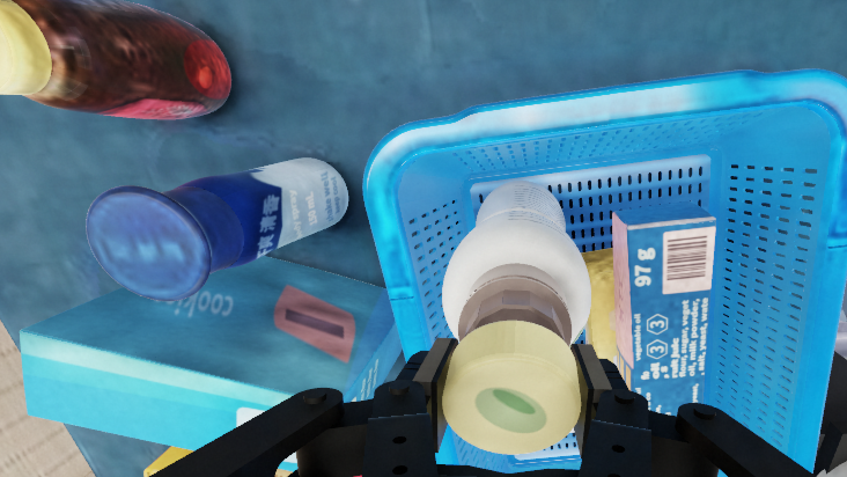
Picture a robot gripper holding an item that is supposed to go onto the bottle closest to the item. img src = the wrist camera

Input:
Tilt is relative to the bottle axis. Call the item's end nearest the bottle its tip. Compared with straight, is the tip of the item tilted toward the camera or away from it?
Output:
The tip is tilted 11° toward the camera.
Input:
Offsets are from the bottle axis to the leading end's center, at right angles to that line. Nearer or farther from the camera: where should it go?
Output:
nearer
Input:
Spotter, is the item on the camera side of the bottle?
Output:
No
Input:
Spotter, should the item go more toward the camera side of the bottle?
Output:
Yes
